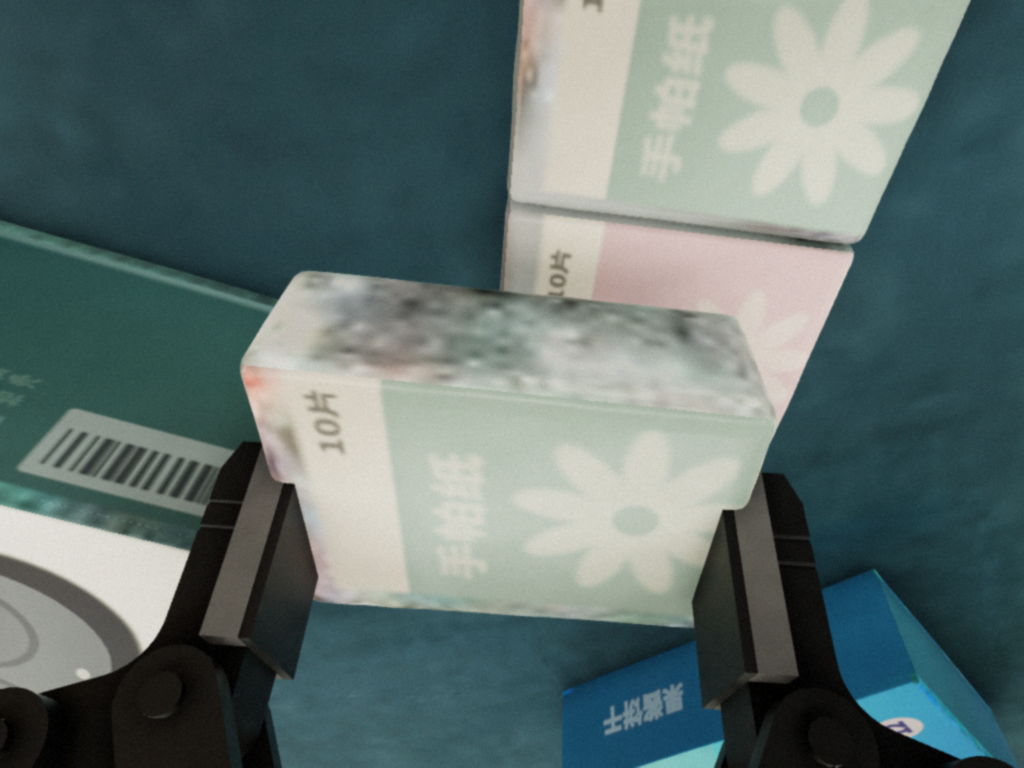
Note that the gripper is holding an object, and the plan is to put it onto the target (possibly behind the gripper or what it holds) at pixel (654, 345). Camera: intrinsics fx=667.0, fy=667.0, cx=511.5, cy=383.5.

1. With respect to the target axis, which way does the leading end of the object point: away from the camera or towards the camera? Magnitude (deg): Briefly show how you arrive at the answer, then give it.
If it were straight, the object would be seen about 39° from end-on
It's seen about 40° from end-on
Its tail end leans 40 - 39 = 1° away from the camera, so its leading end points towards the camera
Answer: towards, 1°

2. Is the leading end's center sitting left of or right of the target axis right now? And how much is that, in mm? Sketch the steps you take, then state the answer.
Leading end at (514, 404), target at (654, 345)
Gap along the axis ≈ 29.7 mm
Pushed straight on, it lands at (521, 319)
Its miss has a component of 130.5 px left
Scale that way ≈ 4.58 px/mm
Offset = 130.5 / 4.58 = 28.5 mm
Answer: left, 28.5 mm

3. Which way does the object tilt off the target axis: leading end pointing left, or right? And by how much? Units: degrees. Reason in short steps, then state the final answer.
Leading end at (514, 404)
20 mm back along its center line: (508, 485)
If it were straight, that would be at (508, 483)
The difference has a component of 1.0 px left
At about 6.24 px/mm, that's 1.0 / 6.24 = 0.2 mm
Its tail end leans asin(0.2 / 20) = 1° that way, so its leading end points right
Answer: right, 1°

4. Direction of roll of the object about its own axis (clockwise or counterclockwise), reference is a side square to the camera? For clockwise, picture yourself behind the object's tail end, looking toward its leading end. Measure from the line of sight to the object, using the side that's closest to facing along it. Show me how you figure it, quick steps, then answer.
Across its leading end, its midline runs from (323, 393) to (709, 416)
Square to the camera, that would run from (322, 388) to (707, 420)
So it's rolled about 2° counterclockwise
Answer: counterclockwise

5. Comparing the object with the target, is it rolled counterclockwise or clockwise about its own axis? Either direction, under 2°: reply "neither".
counterclockwise

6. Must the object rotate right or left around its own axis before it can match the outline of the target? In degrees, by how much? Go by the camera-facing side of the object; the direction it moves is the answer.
right, 4°

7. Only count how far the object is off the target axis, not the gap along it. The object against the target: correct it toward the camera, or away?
away

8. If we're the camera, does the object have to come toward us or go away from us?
away from us
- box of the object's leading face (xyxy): [301, 269, 726, 508]
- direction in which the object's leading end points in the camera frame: [0.06, -0.62, 0.78]
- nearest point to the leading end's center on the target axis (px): (673, 434)
